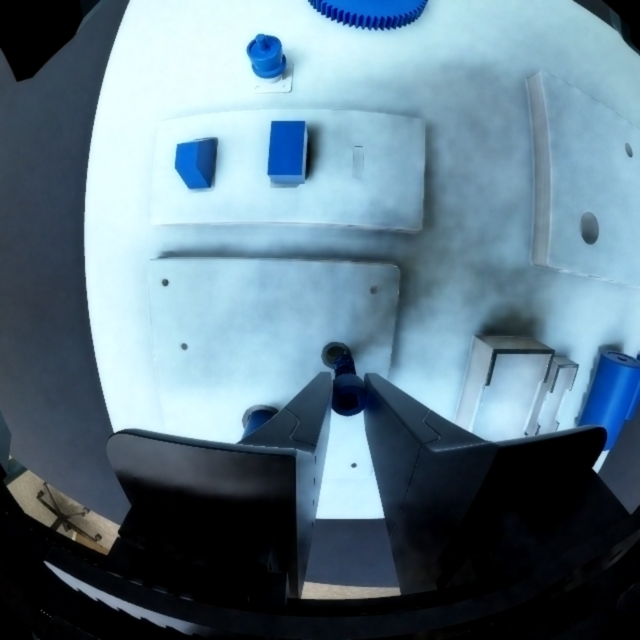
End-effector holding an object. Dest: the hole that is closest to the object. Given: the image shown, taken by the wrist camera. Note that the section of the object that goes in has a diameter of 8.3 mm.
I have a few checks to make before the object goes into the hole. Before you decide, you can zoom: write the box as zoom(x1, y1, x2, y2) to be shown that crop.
zoom(300, 310, 400, 410)
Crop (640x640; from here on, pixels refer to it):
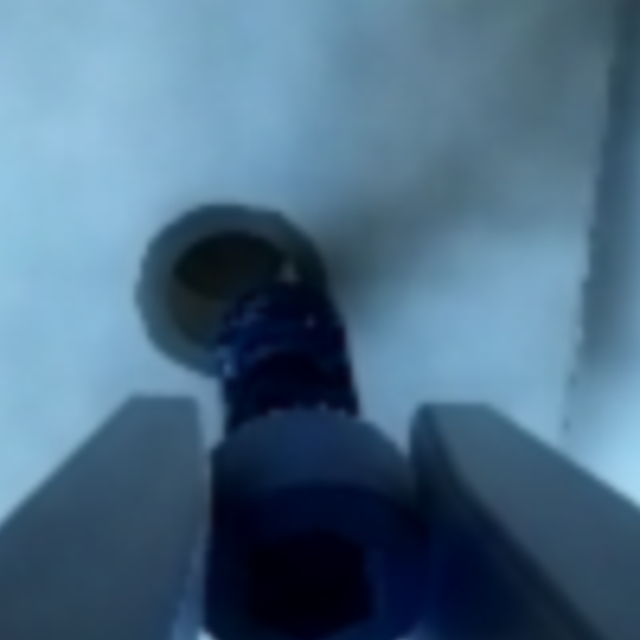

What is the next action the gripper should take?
Tilt the object's tail end 5° closer to the camera, pivoting on its leading end. Move the object 2.7 mm left and 1.6 mm closer to the camera. Then guide it straight in.

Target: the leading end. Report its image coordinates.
(280, 335)

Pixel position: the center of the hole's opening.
(232, 293)

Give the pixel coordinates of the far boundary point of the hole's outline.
(241, 354)

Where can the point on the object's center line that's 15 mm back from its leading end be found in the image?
(296, 456)

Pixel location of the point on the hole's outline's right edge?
(298, 284)

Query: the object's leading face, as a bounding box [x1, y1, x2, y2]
[216, 277, 345, 392]

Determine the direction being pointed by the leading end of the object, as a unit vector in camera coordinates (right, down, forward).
[0.01, -0.34, 0.94]

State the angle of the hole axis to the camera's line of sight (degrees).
21

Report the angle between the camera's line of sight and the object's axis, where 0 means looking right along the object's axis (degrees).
28

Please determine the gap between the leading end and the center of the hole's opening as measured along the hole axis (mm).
4.5

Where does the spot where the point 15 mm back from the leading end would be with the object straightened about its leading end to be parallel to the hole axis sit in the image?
(297, 434)

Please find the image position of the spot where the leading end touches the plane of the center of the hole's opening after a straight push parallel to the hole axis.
(276, 310)
